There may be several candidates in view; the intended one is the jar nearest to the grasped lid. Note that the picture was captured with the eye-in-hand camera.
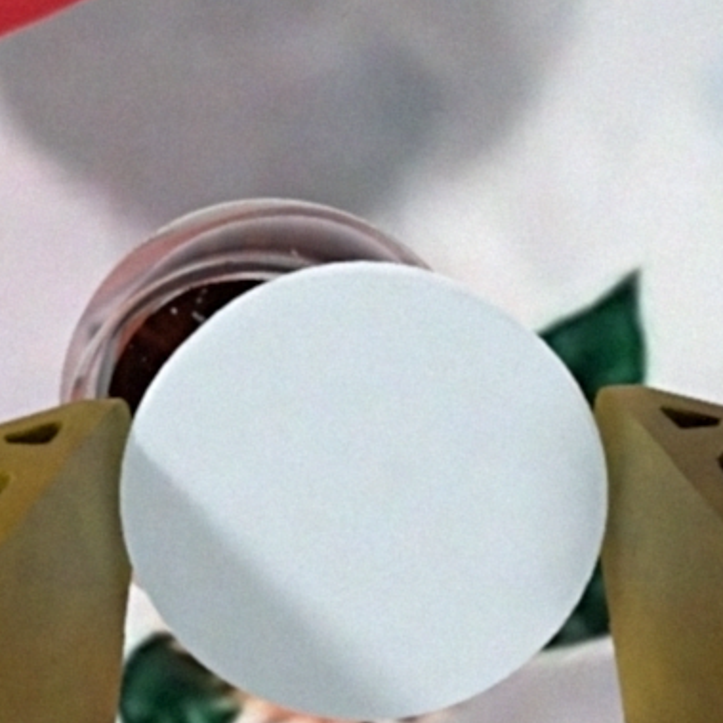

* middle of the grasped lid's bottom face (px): [363, 489]
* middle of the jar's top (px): [250, 461]
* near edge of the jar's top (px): [292, 264]
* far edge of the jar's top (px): [216, 631]
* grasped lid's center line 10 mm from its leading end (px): [364, 518]
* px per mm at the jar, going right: 7.9
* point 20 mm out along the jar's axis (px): [224, 518]
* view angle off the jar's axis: 19 degrees
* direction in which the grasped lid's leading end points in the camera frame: [0.01, -0.01, 1.00]
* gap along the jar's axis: 2 mm
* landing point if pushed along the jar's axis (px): [363, 483]

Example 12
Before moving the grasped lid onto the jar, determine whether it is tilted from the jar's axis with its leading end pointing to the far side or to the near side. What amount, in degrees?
1 degree to the far side

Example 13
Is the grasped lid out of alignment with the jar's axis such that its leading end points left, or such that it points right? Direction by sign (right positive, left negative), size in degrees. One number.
0
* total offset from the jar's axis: 15 mm
